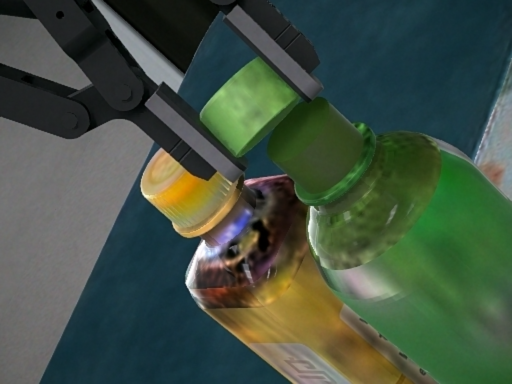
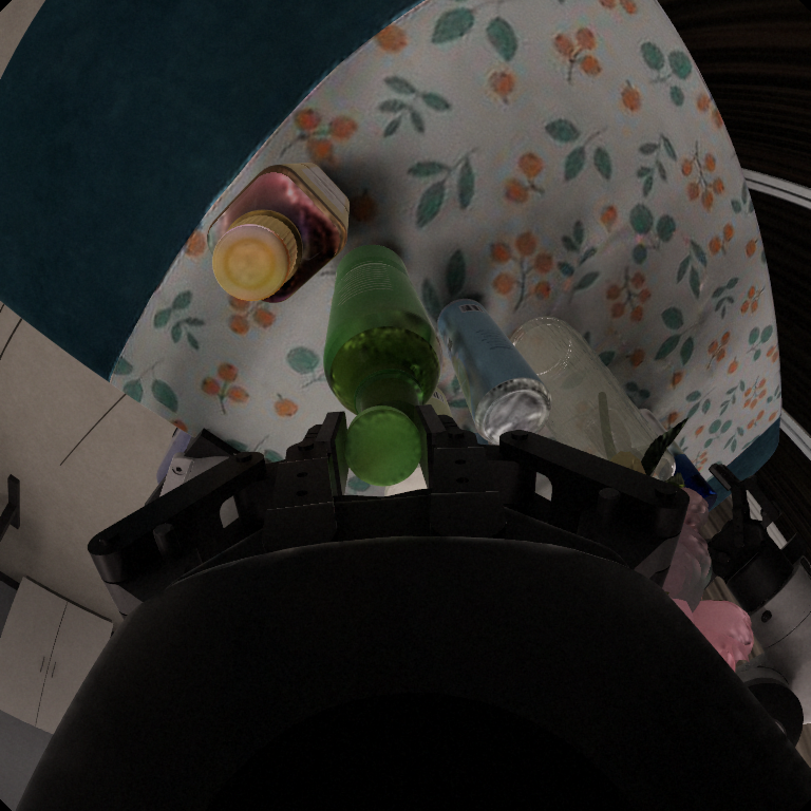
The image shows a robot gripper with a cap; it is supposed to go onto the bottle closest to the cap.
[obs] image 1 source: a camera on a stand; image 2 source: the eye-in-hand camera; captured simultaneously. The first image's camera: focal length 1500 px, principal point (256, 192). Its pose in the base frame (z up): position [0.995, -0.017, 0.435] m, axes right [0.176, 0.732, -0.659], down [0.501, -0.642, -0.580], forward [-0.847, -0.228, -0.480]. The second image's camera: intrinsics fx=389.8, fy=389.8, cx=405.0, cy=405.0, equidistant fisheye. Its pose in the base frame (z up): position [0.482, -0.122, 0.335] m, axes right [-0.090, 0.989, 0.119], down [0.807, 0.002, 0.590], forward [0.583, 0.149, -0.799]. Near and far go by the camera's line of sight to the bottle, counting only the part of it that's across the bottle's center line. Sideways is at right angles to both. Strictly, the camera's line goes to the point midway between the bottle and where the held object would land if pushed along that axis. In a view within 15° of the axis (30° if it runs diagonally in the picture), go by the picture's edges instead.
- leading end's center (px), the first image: (269, 126)
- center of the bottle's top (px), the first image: (297, 129)
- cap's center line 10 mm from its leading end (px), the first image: (247, 104)
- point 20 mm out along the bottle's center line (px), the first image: (256, 90)
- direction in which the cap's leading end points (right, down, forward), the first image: [0.69, 0.72, -0.06]
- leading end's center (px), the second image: (381, 441)
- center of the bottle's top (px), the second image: (392, 425)
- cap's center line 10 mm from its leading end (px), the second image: (382, 445)
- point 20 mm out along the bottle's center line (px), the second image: (397, 458)
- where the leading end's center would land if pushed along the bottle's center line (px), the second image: (380, 428)
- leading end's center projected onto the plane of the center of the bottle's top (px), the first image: (286, 142)
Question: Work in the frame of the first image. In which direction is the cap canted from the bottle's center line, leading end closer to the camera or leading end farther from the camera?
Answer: closer
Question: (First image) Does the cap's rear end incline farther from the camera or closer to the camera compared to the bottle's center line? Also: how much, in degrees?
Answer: 33 degrees farther
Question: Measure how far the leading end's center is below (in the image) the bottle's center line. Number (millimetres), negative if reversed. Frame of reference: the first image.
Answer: 5.5
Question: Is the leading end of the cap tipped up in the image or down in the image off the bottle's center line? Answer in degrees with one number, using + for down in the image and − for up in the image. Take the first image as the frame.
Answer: 3
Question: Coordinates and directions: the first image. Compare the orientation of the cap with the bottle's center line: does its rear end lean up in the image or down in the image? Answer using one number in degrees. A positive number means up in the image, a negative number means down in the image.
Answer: 3
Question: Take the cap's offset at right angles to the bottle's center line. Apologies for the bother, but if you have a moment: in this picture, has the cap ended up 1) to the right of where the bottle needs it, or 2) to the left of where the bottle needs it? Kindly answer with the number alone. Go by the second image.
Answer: 2
